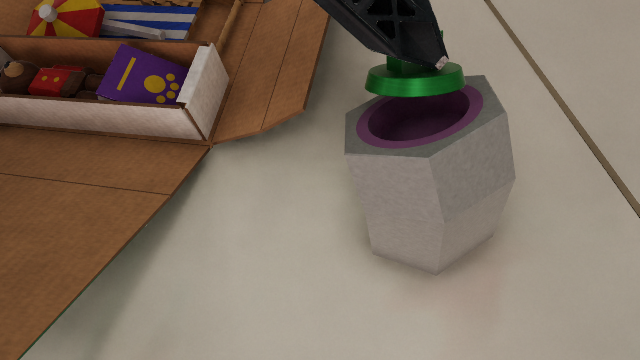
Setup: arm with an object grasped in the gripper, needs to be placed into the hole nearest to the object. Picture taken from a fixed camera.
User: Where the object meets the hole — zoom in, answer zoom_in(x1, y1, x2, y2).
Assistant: zoom_in(310, 0, 530, 220)
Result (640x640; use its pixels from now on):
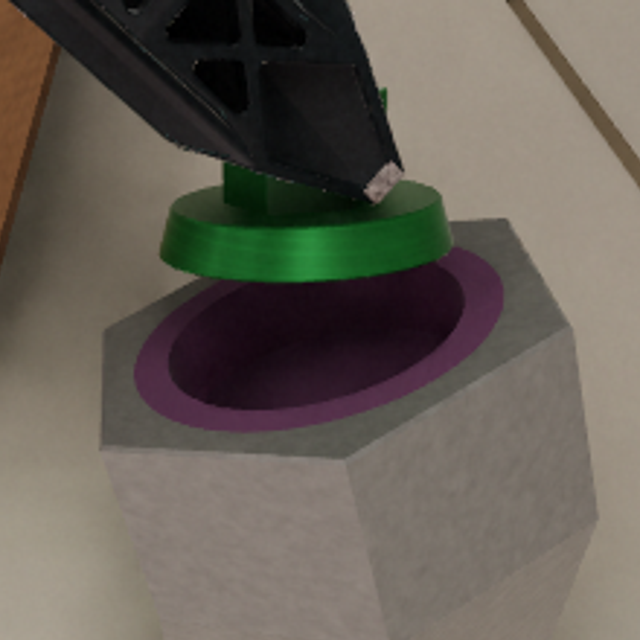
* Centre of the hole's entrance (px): (311,327)
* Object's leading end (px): (303,250)
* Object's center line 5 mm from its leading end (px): (303,215)
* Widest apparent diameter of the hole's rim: 304 px
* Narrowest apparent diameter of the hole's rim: 138 px
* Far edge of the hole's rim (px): (296,265)
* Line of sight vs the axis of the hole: 62°
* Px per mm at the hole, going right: 7.0
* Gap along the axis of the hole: 10 mm
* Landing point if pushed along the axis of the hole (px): (317,308)

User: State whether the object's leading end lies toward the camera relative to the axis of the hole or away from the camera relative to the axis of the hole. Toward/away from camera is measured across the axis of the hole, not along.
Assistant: Away

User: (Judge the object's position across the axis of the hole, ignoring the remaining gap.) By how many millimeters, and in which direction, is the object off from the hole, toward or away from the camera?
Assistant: 5 mm away from the camera

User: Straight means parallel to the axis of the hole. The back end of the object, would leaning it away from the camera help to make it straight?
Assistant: No

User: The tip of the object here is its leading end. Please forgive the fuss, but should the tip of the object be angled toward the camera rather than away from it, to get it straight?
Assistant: No

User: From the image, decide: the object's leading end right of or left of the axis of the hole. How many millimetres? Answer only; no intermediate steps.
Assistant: Right, 1 mm

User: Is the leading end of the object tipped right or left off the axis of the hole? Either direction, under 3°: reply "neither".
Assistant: Left
